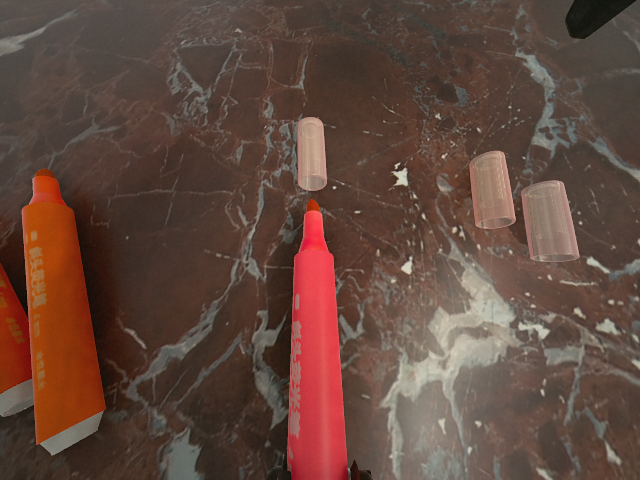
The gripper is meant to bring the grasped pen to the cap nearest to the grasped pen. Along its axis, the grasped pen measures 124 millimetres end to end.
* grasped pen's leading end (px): [312, 202]
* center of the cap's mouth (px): [312, 183]
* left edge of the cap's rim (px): [301, 183]
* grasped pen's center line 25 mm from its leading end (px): [313, 254]
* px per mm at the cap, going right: 2.0
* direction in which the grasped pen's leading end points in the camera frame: [-0.03, -0.88, 0.46]
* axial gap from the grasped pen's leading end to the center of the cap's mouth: 15.0 mm
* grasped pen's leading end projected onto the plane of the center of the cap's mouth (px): [311, 173]

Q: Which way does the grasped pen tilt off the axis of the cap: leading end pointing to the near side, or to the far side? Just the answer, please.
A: far side

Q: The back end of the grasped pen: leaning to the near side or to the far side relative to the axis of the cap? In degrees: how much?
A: near side, 10 deg

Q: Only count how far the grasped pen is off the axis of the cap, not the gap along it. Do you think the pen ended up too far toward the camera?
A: Yes

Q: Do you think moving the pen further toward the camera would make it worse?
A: Yes

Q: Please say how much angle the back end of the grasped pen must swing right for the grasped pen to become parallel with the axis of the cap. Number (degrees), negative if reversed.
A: 1
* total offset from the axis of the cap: 8.1 mm
